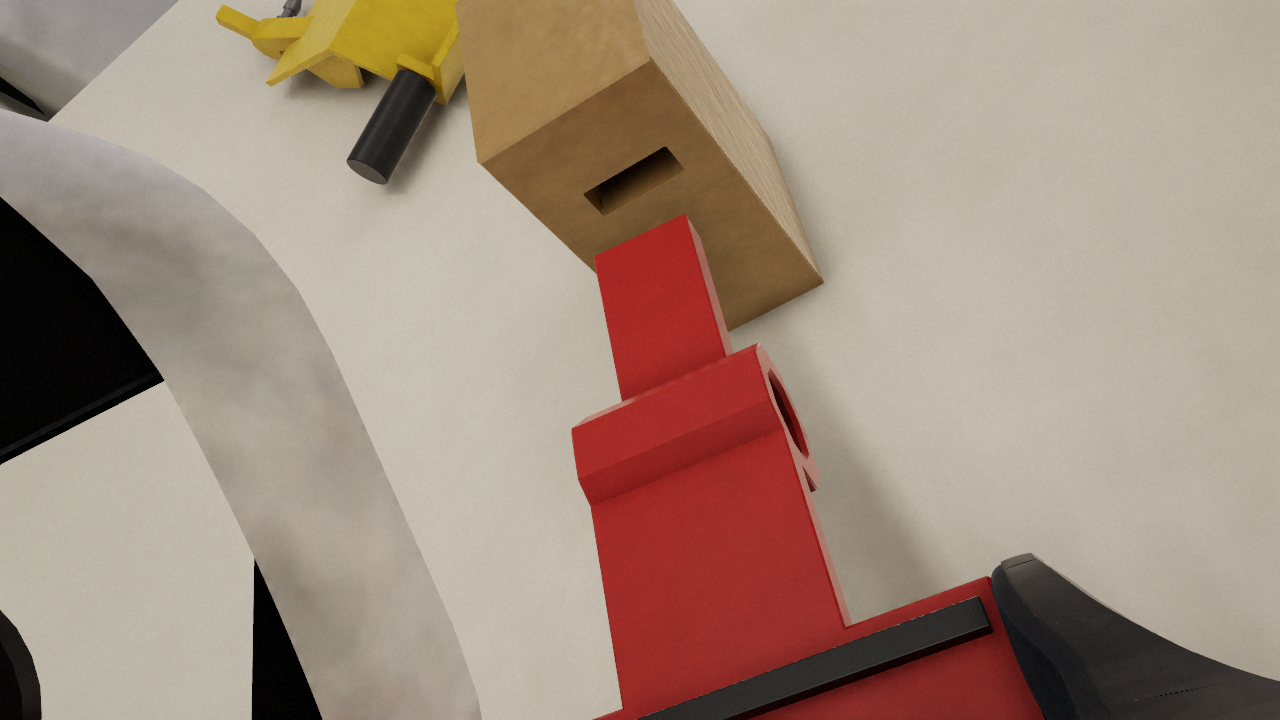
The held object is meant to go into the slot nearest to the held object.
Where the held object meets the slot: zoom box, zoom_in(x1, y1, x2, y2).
zoom_in(260, 110, 850, 700)
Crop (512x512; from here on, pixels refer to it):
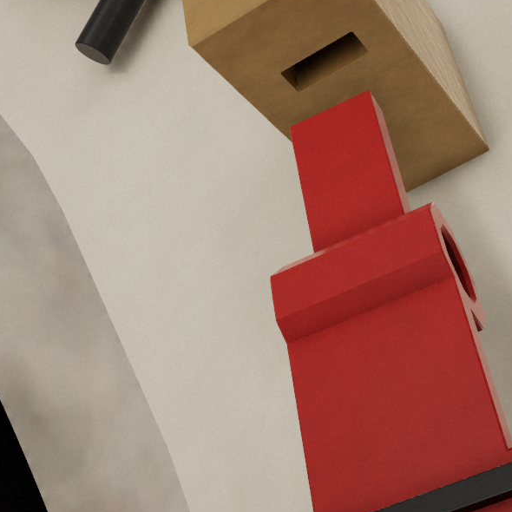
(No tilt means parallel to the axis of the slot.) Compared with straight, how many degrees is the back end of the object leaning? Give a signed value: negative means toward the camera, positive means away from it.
-4°
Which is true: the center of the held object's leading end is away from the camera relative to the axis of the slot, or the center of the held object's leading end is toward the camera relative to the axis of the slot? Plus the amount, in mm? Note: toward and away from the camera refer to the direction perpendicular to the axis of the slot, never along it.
toward, 7.0 mm
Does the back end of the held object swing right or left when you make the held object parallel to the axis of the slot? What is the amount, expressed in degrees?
right, 1°
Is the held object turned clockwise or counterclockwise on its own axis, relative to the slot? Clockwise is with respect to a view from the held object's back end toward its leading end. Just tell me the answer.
clockwise
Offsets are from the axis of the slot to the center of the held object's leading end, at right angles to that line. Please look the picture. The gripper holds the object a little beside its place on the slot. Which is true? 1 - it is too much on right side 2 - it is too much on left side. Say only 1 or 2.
2
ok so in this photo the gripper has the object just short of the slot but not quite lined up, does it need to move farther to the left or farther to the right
farther to the right
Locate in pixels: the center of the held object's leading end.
(335, 118)
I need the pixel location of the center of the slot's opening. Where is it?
(324, 62)
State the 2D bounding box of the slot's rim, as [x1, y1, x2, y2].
[279, 31, 369, 92]
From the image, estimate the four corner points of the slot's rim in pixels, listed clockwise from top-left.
(279, 73), (351, 31), (369, 51), (298, 92)
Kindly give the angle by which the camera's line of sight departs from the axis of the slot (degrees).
44°
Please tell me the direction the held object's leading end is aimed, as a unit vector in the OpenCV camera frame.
[-0.16, -0.74, 0.65]
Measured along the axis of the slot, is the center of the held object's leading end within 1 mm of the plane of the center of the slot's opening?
no
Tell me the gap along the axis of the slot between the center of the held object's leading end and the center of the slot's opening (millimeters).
23.5 mm
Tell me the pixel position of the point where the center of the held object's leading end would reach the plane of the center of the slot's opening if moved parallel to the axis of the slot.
(315, 40)
